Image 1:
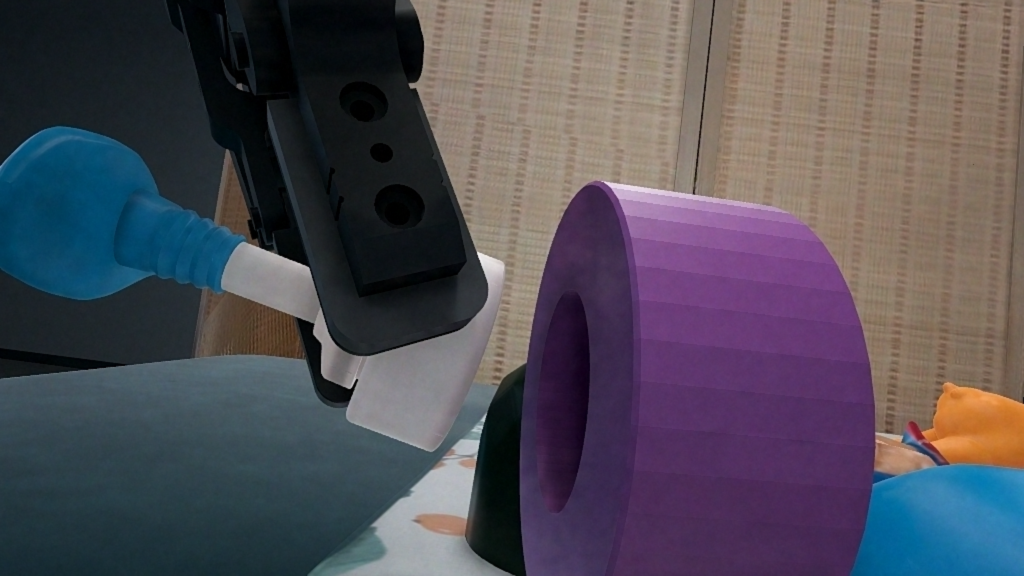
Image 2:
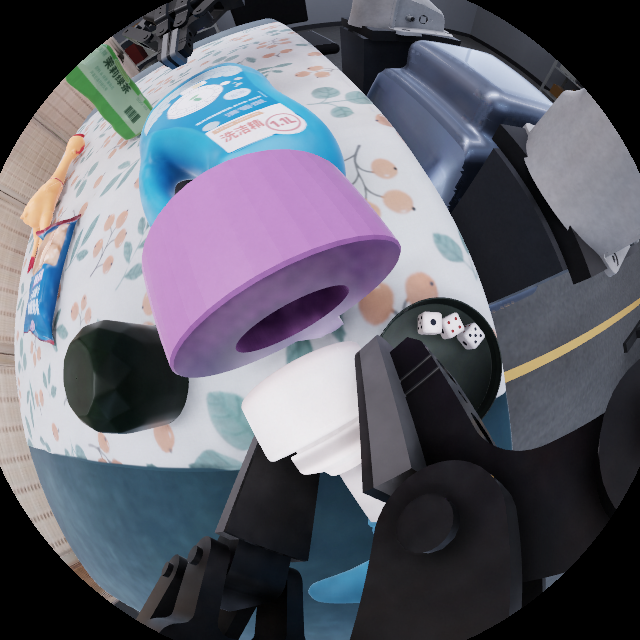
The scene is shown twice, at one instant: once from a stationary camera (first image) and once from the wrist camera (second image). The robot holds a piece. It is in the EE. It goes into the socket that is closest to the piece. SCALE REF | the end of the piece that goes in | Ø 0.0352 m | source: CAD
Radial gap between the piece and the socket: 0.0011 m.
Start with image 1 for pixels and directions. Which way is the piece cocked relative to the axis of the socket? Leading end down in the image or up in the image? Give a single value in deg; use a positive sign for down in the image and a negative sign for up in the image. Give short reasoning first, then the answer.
Leading end at (467, 354)
50 mm back along its center line: (181, 246)
If it were straight, that would be at (167, 323)
The difference has a component of 75.4 px up in the image
At about 6.09 px/mm, that's 75.4 / 6.09 = 12.4 mm
Its back end leans asin(12.4 / 50) = 14° that way, so its leading end points down in the image
So: 14
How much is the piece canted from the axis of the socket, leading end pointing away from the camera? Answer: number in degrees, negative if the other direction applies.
5
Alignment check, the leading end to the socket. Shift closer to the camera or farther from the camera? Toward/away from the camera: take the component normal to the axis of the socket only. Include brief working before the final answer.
Image 1: leading end at (467, 354), socket at (558, 396)
Image 2: leading end at (302, 380), socket at (294, 322)
Let g be the gap along the axis, d the offset away from image 1's camera, and s the offset downward in image 1
s ≈ -5.7 mm
In image 1 it looks 16.6 mm out along the axis: 0.97 g + 0.22 d + 0.01 s = 16.6
In image 2 it looks -5.7 mm across the axis (right is positive): -0.98 d + 0.21 s = -5.7
Solving: g = 16.1 mm, d = 4.6 mm
So: Closer
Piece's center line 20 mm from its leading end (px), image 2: (341, 445)
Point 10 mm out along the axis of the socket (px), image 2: (310, 351)
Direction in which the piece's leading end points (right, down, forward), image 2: [-0.50, -0.75, 0.42]
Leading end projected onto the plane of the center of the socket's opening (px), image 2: (274, 328)
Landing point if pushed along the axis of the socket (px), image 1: (555, 363)
